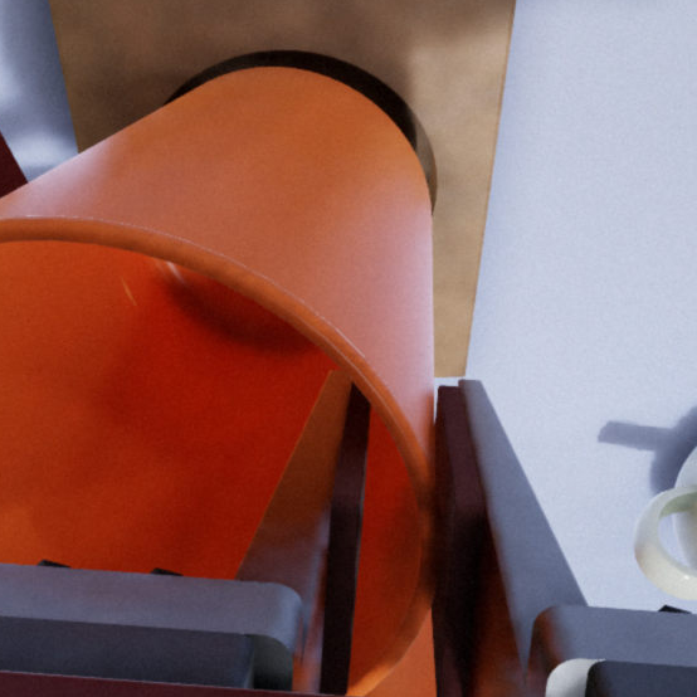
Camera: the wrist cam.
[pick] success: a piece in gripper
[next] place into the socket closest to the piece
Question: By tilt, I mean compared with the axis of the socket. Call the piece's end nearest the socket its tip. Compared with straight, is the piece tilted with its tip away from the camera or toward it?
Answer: It's tilted with its tip away from the camera.
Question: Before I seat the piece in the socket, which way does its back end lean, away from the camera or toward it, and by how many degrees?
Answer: Toward the camera, by 10 degrees.
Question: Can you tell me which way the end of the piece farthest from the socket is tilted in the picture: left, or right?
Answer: Left
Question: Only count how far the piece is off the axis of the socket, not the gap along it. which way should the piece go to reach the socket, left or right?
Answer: right
